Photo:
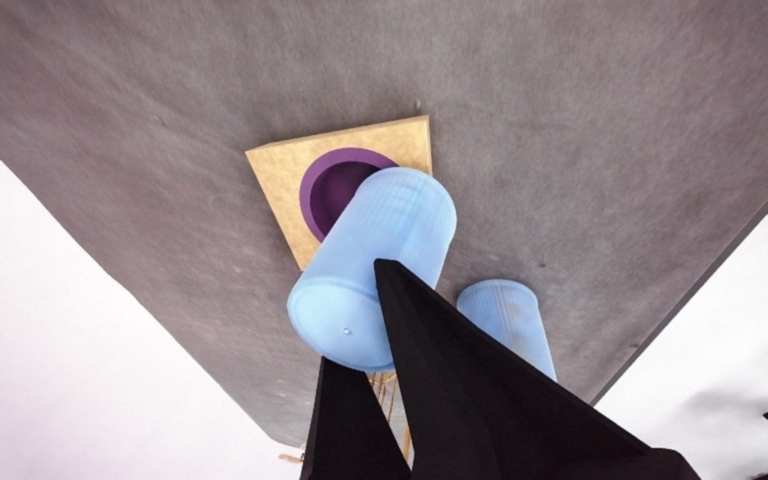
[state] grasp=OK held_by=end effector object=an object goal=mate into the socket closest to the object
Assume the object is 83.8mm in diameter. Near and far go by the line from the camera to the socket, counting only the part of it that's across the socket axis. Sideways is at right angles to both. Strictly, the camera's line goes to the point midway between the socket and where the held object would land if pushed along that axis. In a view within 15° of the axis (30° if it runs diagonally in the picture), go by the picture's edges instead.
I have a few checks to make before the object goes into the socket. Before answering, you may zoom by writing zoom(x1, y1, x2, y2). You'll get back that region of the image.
zoom(200, 50, 570, 420)
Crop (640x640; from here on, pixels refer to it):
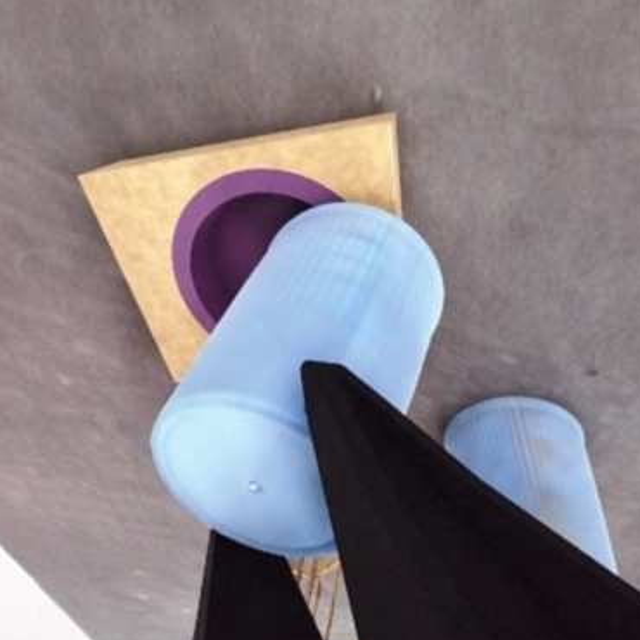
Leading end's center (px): (348, 294)
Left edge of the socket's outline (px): (191, 245)
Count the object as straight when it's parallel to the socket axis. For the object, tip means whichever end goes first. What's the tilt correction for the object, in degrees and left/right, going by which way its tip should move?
5° left
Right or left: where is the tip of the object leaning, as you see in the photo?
right
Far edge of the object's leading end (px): (314, 356)
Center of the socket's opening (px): (275, 284)
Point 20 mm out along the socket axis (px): (262, 304)
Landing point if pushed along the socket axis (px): (349, 290)
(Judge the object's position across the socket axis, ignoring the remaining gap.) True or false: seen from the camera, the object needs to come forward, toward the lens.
False
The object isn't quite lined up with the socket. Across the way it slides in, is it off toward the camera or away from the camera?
toward
